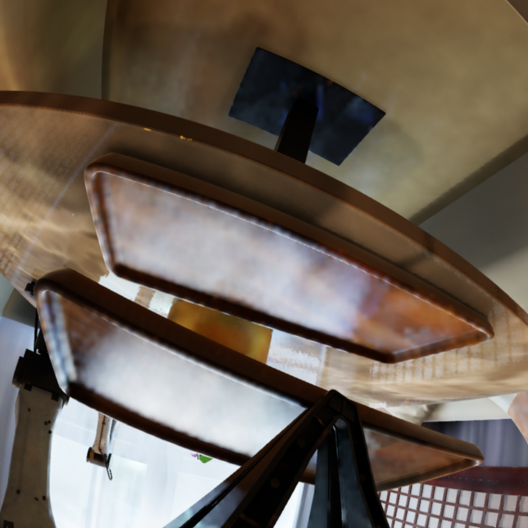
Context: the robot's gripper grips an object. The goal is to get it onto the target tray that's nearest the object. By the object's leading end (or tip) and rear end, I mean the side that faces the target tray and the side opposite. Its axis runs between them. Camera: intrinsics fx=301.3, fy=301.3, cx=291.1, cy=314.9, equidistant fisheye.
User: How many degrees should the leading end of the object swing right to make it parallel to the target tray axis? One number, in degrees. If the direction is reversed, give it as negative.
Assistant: 1.9
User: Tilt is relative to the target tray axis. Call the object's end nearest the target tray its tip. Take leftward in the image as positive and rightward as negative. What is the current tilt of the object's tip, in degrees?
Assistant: 1.9°
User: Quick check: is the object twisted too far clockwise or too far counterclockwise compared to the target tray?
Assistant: clockwise
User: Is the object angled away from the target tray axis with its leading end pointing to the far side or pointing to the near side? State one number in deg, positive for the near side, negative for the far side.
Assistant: -21.1
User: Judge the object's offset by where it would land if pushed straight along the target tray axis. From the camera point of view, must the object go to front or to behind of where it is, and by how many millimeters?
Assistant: To front, 5.4 mm
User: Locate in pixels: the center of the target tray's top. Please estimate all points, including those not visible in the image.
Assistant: (299, 304)
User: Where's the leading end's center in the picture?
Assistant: (278, 429)
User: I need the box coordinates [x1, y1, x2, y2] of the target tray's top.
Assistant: [78, 158, 501, 365]
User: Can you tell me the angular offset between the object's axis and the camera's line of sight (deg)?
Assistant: 68.9 degrees
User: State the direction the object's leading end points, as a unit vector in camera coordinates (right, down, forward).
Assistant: [0.11, -0.72, 0.68]
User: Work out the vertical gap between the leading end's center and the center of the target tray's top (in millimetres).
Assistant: 72.3 mm
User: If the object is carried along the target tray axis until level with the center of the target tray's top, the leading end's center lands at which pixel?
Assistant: (301, 308)
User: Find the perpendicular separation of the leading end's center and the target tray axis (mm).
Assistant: 5.5 mm
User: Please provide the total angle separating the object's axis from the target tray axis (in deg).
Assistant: 21.2 degrees
